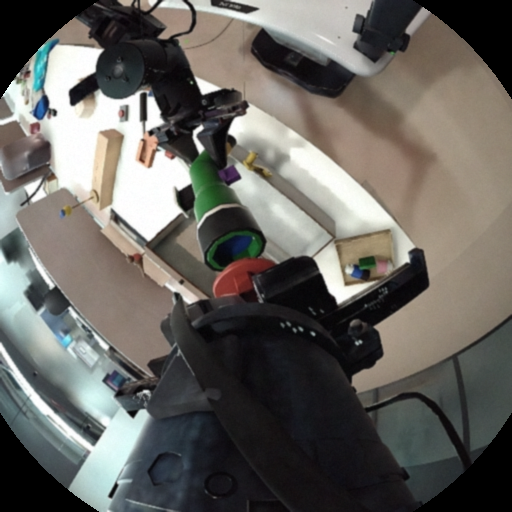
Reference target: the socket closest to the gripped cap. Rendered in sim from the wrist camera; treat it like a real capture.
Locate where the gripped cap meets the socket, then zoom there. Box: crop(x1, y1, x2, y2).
crop(170, 190, 290, 310)
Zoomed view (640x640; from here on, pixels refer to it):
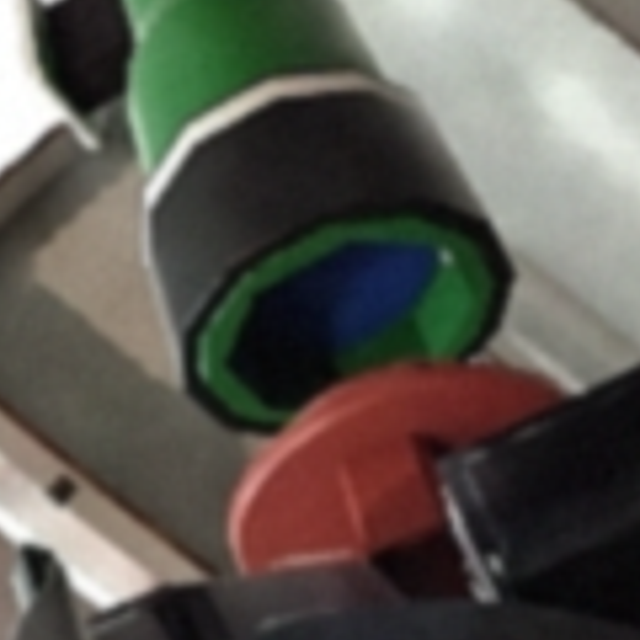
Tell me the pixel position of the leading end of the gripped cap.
x=398, y=447
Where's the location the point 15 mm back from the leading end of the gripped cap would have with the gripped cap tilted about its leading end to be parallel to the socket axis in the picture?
x=431, y=524
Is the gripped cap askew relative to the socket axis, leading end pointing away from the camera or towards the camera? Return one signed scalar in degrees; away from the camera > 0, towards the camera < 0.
+8
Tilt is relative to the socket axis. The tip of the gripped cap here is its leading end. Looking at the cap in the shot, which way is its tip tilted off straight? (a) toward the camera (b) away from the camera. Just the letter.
b
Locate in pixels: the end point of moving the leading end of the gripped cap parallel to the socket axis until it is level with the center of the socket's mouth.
x=349, y=331
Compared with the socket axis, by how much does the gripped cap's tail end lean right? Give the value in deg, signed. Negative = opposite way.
-3
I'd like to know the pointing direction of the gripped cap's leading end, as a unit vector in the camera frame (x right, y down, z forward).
[-0.30, -0.68, 0.67]
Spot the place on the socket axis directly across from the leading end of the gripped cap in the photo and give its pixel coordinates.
x=400, y=448
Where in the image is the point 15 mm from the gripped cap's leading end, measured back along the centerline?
x=424, y=520
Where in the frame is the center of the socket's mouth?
x=351, y=332
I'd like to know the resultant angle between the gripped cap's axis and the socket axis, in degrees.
8
